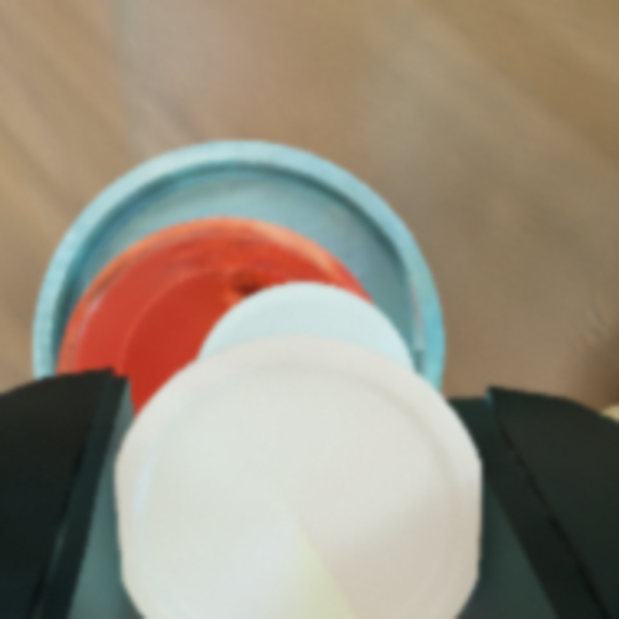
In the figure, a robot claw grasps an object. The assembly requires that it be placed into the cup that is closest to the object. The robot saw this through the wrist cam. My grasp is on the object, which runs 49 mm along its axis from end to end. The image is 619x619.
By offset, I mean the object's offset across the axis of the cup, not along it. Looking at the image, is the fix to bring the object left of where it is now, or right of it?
The fix is to bring it left.

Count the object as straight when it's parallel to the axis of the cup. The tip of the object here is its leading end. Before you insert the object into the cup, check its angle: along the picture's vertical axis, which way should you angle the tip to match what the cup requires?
Down

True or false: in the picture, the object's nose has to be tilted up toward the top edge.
False
